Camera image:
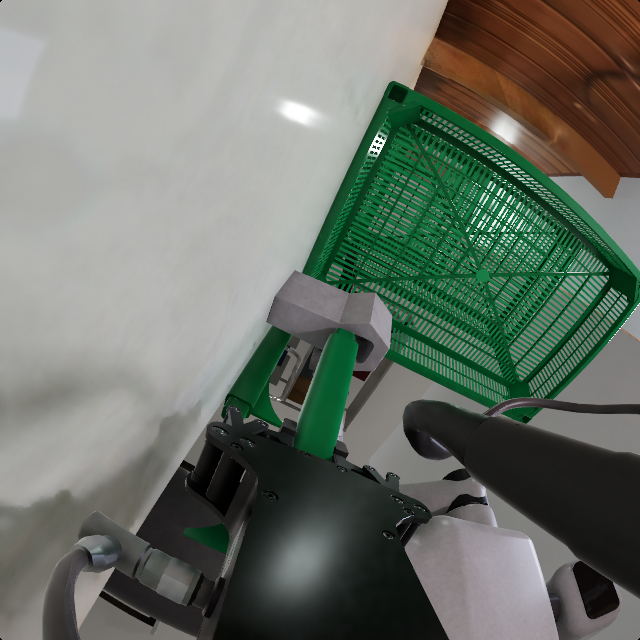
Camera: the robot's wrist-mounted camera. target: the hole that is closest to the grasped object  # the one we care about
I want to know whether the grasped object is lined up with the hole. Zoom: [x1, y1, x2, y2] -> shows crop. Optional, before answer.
[300, 270, 450, 420]
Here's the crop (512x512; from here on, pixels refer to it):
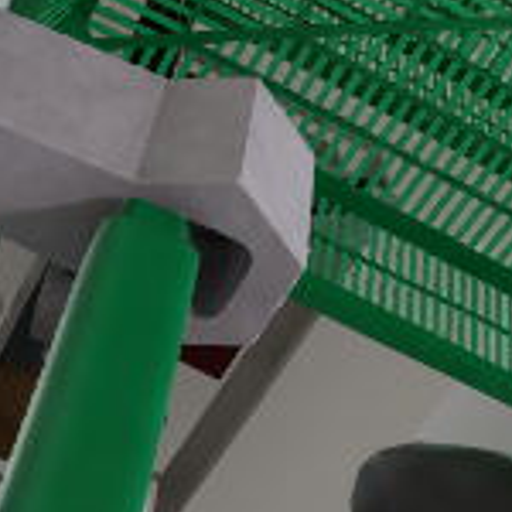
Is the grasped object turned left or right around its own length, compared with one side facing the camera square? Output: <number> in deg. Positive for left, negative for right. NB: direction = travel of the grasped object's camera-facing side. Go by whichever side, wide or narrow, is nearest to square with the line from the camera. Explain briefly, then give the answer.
Across its leading end, its midline runs from (116, 216) to (180, 244)
Square to the camera, that would run from (114, 220) to (182, 240)
So it's rolled about 9° right
So: -9
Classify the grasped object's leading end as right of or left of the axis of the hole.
Left
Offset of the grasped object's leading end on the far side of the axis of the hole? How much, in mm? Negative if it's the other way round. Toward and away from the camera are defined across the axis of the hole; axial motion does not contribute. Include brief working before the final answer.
Leading end at (148, 230), hole at (187, 268)
Gap along the axis ≈ 2.3 mm
Pushed straight in, it lands at (150, 224)
Its miss has a component of 32.3 px closer to the camera
Scale that way ≈ 3.39 px/mm
Offset = 32.3 / 3.39 = 9.5 mm
So: -9.5
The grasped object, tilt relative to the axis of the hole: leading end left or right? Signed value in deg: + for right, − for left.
0
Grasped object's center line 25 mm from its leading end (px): (129, 297)
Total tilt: 0°
